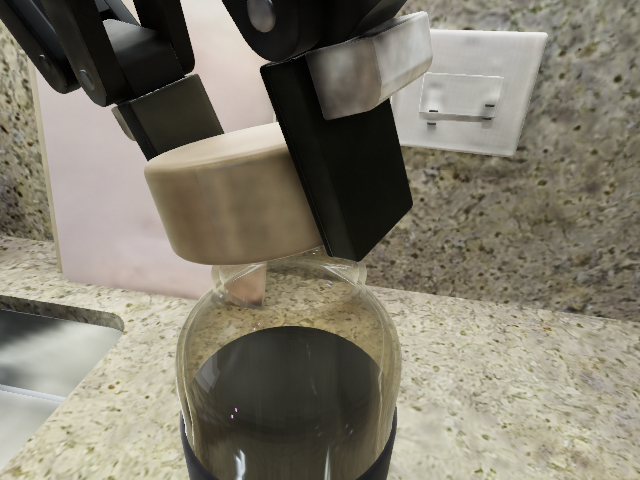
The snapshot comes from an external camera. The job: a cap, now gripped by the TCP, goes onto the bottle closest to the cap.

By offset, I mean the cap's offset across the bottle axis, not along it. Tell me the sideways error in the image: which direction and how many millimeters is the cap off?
Left, 3.5 mm

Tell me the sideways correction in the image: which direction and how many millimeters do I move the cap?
Right, 3.5 mm

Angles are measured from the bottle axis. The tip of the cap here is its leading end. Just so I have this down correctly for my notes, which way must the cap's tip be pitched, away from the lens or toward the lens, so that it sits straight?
Away

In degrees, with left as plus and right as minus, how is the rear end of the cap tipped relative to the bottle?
+12°

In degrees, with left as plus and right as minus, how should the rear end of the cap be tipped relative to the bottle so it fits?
-12°

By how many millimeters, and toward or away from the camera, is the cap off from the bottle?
1.2 mm toward the camera.
